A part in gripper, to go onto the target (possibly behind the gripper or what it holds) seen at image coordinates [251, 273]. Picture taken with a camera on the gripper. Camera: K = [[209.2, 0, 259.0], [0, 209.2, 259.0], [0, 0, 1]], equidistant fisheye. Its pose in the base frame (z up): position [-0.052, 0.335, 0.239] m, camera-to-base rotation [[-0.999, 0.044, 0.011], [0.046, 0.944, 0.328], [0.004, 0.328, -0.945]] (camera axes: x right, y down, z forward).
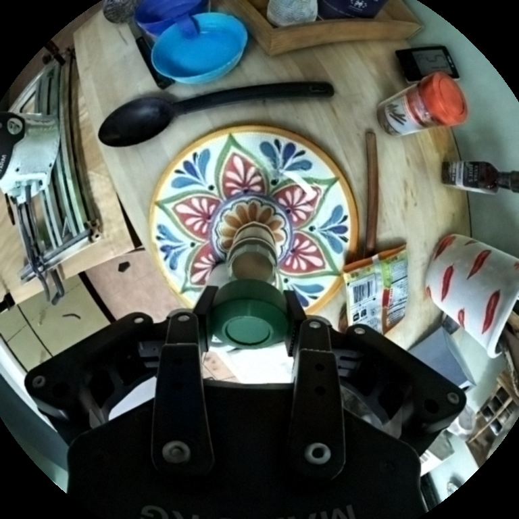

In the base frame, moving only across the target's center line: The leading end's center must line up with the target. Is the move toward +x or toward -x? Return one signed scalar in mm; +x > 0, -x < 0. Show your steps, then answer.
Move to the right ≈ -0.1 mm, along [-0.99, 0.13, 0.00]
Move away from the viewer ≈ -5.3 mm, along [0.13, 0.99, 0.00]
x: -0.1 × -0.99 + -5.3 × 0.13 = -0.6 mm
=> -0.6

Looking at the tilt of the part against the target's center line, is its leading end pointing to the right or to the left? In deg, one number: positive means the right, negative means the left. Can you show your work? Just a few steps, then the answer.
Leading end at (249, 306)
10 mm back along its center line: (248, 320)
If it were straight, that would be at (248, 317)
The difference has a component of 0.0 px to the left
At about 1.94 px/mm, that's 0.0 / 1.94 = 0.0 mm
Its tail end leans asin(0.0 / 10) = 0° that way
=> 0

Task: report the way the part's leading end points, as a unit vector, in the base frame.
[-0.03, -0.22, -0.97]

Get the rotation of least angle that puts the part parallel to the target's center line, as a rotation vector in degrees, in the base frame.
[13, -2, 0]

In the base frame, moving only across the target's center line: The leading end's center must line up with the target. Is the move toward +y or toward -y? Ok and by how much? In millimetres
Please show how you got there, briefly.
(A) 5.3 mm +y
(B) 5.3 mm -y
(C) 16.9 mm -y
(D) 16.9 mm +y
Move to the right ≈ -0.1 mm, along [-0.99, 0.13, 0.00]
Move away from the viewer ≈ -5.3 mm, along [0.13, 0.99, 0.00]
y: -0.1 × 0.13 + -5.3 × 0.99 = -5.3 mm
=> B

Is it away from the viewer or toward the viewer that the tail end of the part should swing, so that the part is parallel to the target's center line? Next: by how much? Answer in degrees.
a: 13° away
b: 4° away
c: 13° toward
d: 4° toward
c

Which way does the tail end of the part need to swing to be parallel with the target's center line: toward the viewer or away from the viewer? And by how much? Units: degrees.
toward, 13°

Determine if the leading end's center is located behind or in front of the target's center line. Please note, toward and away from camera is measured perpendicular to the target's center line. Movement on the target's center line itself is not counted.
behind

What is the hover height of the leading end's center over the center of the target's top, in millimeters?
35.5 mm
